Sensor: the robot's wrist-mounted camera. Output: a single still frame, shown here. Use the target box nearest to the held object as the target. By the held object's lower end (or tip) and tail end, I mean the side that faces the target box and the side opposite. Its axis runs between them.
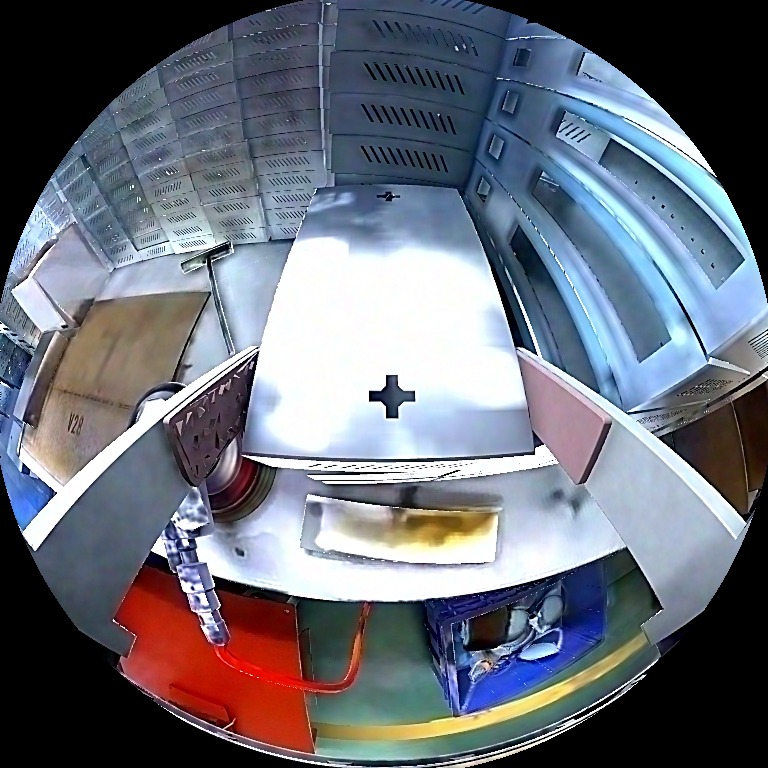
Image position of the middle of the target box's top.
(379, 349)
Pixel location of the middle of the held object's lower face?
(387, 301)
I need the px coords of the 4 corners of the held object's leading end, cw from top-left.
(321, 220), (450, 221), (502, 466), (272, 466)
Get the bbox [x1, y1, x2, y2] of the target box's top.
[306, 269, 464, 475]
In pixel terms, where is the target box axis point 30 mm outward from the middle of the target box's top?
(383, 321)
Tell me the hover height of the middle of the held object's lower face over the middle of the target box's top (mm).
52.9
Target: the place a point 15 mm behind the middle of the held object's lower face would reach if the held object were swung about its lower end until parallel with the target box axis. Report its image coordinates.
(390, 280)
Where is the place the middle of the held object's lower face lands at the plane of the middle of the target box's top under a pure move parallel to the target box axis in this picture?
(379, 355)
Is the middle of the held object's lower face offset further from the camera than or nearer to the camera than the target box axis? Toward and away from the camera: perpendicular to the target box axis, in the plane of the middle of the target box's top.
Nearer
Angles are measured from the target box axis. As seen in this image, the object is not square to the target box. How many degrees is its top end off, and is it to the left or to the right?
5 degrees, to the left
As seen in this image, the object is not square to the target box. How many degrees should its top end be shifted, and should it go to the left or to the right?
5 degrees, to the right
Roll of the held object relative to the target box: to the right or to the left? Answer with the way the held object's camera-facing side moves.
Left
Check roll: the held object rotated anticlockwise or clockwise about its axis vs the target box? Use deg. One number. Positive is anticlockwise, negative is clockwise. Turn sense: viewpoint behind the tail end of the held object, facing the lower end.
-4
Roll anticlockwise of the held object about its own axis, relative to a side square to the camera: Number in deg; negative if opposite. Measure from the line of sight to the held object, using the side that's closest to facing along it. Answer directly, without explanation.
1
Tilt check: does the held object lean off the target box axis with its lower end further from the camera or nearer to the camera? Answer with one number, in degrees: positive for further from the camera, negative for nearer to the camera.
1
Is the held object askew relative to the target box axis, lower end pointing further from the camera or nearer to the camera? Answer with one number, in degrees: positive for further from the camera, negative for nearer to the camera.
1
